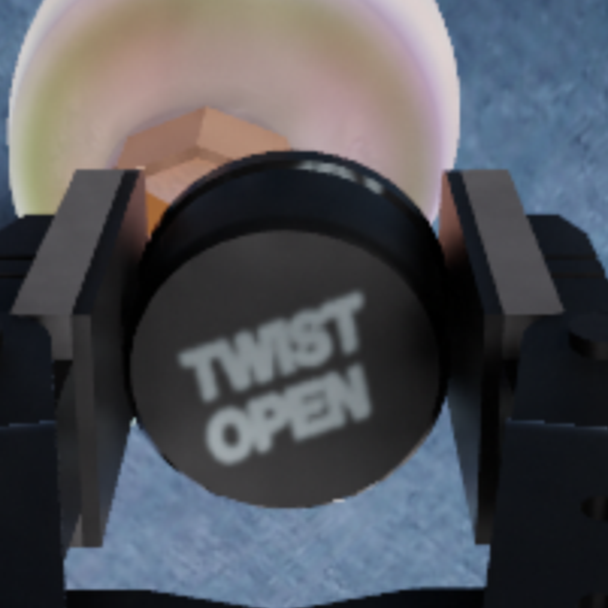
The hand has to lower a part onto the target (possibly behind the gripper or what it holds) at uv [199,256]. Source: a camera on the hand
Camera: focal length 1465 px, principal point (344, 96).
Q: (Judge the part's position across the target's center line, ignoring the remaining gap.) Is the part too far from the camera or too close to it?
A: Too close to the camera, by 4 mm.
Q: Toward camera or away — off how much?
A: 4 mm toward the camera.
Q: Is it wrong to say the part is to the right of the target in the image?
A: No
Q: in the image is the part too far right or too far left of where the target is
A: too far right
